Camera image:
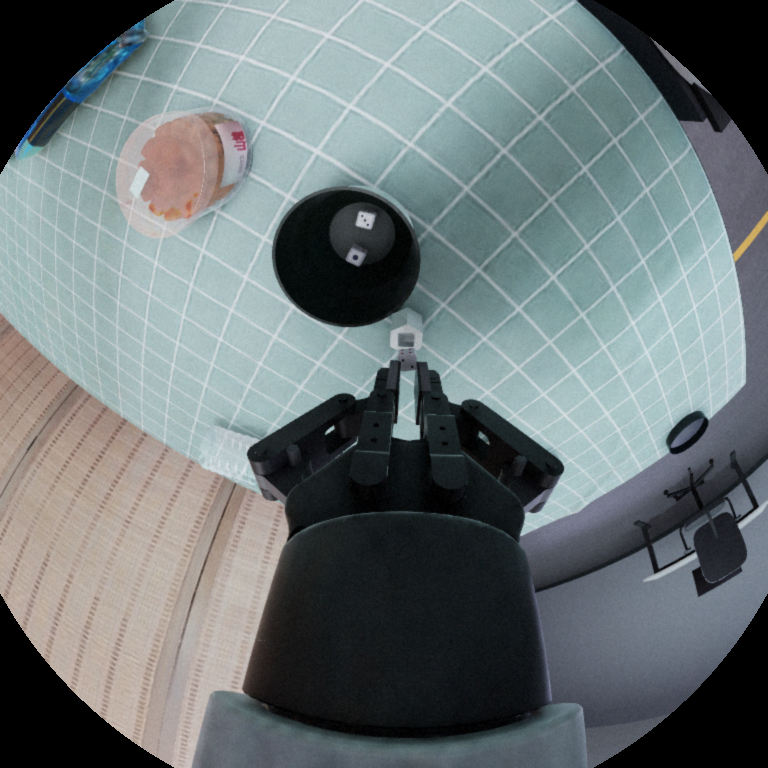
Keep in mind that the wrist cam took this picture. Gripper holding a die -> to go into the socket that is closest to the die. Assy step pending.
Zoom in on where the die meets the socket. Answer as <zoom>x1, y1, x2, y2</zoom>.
<zoom>370, 290, 470, 390</zoom>
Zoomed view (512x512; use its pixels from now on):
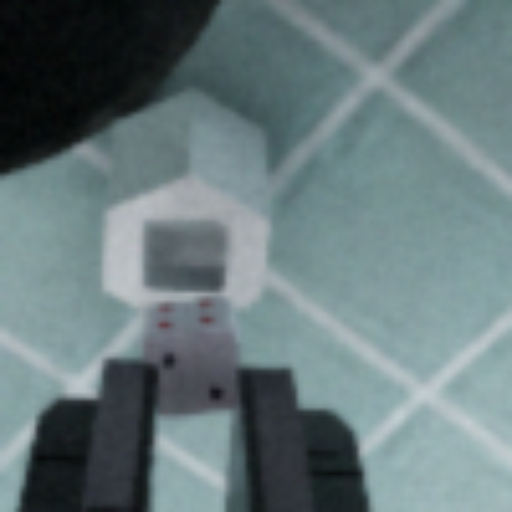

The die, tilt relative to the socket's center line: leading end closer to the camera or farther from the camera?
farther

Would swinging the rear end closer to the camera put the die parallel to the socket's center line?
no

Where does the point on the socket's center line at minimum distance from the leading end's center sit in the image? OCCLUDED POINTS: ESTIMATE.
(181, 375)

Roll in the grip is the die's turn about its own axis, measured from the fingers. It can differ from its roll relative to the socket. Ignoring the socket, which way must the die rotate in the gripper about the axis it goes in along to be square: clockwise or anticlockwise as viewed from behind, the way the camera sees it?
clockwise

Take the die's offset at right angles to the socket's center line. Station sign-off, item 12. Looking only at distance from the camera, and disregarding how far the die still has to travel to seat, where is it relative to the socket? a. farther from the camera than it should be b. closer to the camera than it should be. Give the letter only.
b

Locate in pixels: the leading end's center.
(192, 335)

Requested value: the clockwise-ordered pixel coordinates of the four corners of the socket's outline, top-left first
(144, 216), (230, 222), (224, 294), (140, 289)

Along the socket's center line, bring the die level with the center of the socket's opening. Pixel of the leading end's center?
(195, 218)

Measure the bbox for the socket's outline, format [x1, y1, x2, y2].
[140, 216, 230, 294]

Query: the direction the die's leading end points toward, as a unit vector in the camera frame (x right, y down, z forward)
[0.07, -0.51, 0.86]

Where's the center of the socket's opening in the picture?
(184, 256)

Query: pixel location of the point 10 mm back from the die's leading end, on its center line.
(192, 371)
